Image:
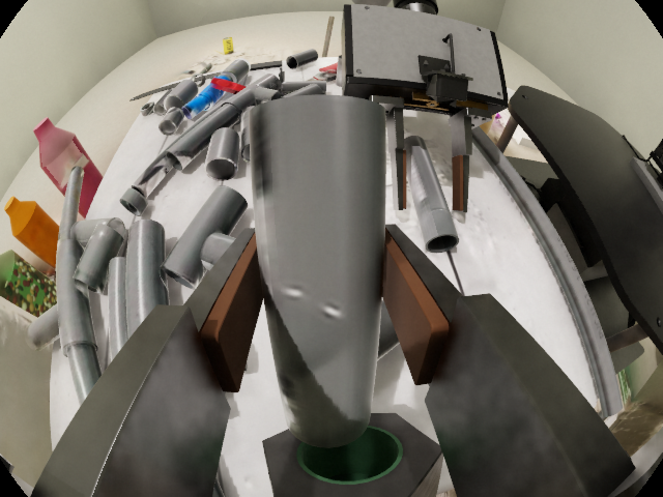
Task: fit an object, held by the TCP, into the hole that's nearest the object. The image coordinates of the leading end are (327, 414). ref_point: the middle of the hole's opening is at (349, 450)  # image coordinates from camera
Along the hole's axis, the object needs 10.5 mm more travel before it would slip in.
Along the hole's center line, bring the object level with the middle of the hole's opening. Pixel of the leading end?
(329, 434)

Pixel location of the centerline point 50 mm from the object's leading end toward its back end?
(323, 308)

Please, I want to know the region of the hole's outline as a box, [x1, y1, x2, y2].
[301, 426, 398, 481]

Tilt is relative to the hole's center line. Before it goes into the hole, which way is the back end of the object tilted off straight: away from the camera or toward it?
The back end is tilted 23° toward the camera.

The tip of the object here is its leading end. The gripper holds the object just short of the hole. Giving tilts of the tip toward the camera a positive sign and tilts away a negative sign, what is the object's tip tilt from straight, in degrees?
-23°

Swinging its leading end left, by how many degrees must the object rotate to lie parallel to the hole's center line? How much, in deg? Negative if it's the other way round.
-1

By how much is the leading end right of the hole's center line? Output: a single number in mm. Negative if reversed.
-8

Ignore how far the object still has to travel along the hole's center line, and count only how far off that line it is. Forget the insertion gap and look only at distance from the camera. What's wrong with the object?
Too far from the camera.

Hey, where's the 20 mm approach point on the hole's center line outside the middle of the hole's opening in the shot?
(348, 406)

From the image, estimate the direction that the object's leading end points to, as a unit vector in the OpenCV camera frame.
[0.02, 0.95, 0.31]
